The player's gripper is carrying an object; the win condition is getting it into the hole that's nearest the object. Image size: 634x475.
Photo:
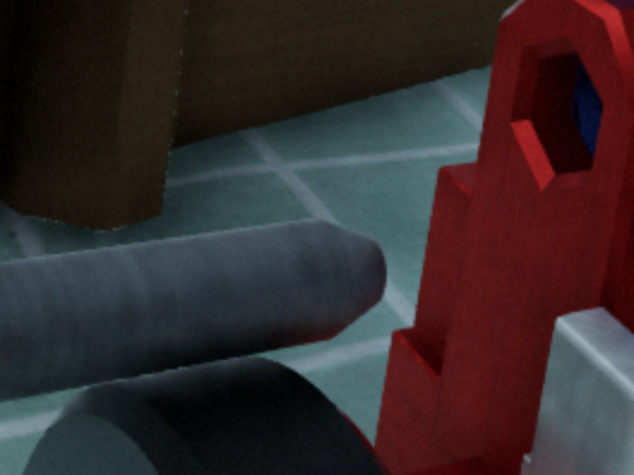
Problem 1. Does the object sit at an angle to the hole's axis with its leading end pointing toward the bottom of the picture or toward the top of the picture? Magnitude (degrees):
0.5° down
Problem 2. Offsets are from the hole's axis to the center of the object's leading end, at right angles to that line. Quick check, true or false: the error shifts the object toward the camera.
False
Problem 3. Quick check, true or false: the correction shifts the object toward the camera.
True
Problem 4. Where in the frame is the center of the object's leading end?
[372, 270]
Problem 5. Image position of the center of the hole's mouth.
[555, 114]
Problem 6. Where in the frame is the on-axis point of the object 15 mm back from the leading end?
[163, 304]
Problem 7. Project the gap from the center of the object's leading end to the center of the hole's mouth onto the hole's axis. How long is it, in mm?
13 mm
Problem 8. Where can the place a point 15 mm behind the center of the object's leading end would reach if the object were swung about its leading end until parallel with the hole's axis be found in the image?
[161, 307]
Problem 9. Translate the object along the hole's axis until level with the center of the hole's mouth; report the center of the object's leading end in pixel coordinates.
[532, 242]
